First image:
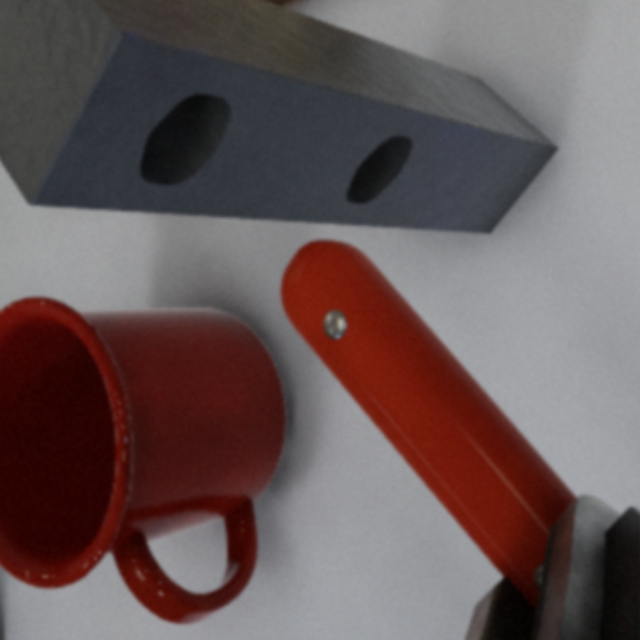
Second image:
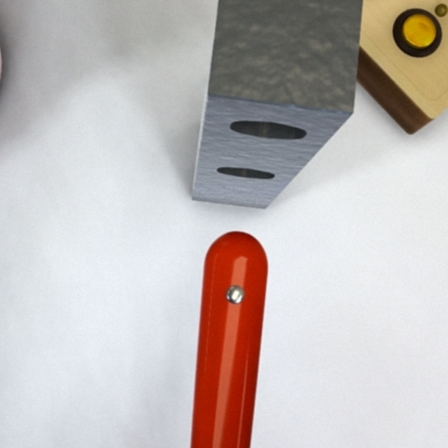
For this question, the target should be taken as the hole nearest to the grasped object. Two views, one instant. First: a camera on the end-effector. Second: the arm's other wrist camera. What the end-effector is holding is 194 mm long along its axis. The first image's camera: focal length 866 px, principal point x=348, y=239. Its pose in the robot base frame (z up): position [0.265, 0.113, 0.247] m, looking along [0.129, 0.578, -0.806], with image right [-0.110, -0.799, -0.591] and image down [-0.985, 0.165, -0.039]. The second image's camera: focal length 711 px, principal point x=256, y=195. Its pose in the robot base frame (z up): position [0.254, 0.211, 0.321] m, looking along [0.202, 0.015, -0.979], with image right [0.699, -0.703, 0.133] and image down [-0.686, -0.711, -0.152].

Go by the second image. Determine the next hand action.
Move the grasped object 5.0 mm right and 11.7 mm to the near side. Then guide it straight in.
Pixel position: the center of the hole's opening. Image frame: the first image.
x=185, y=141
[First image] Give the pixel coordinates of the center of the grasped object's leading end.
x=299, y=255
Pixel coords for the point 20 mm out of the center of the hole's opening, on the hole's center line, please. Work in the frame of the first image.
x=244, y=213
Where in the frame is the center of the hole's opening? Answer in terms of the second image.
x=268, y=130
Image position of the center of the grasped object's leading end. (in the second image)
x=238, y=231
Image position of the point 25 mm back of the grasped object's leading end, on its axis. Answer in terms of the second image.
x=230, y=323
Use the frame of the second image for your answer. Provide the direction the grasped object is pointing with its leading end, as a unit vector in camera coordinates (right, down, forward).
[0.08, -0.98, 0.17]
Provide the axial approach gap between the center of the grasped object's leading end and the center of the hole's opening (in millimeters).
26.2
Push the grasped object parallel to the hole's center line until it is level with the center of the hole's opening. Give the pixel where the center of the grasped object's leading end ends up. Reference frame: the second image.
x=248, y=139
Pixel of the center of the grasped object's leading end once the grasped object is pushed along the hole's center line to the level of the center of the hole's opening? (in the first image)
x=223, y=164
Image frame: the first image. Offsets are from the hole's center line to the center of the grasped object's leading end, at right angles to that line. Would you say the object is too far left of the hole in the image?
No
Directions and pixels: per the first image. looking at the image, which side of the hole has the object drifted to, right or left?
right
